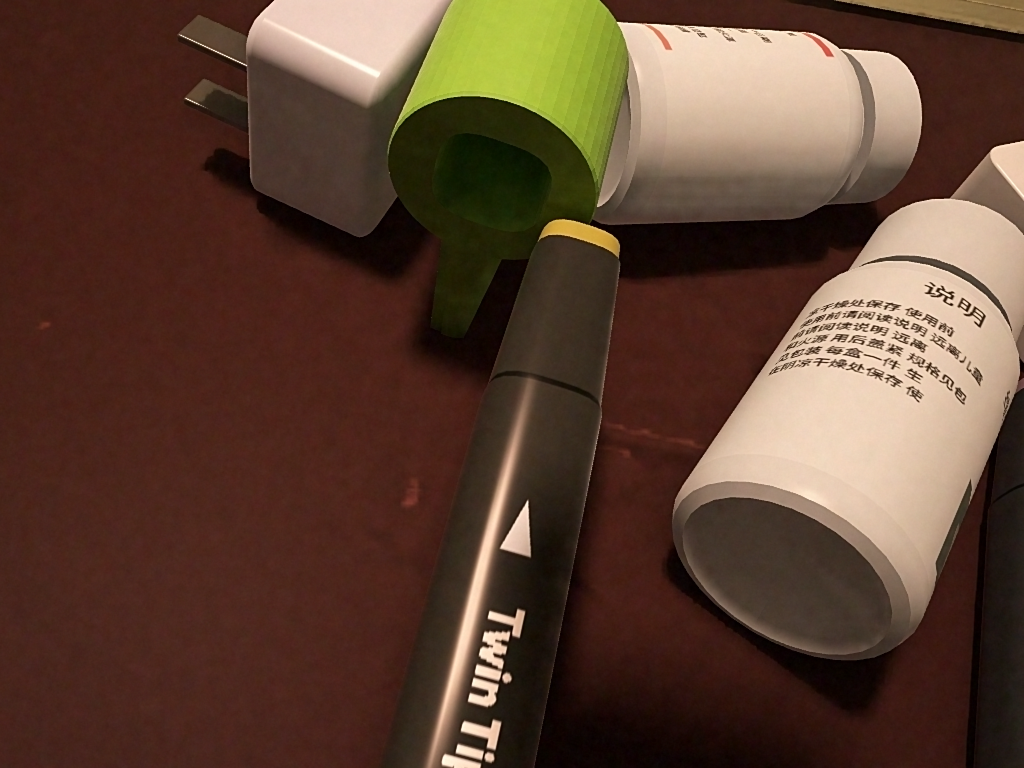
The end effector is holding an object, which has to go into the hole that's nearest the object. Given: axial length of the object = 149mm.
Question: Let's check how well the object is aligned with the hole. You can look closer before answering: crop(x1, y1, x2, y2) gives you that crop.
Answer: crop(270, 30, 890, 650)
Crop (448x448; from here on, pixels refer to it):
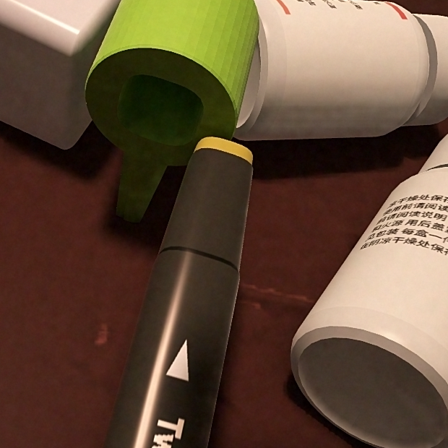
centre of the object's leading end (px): (222, 155)
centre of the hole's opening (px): (159, 112)
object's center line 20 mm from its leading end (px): (201, 245)
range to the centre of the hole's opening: 13.0 cm
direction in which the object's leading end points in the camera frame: [0.22, -0.85, 0.47]
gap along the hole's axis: 2.9 mm
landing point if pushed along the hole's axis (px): (225, 144)
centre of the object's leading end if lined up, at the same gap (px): (155, 122)

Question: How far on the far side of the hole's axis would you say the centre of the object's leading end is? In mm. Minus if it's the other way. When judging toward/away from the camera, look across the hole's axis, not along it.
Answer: 3.3

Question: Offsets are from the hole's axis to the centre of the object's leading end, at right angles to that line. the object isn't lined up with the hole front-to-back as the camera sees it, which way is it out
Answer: back, away from the camera

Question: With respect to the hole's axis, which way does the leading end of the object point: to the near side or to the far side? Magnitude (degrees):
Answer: 6° to the near side

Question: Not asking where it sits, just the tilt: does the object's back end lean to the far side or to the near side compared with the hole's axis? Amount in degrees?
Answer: 6° to the far side

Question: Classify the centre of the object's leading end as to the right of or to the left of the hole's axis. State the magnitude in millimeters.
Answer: 13.7 mm right
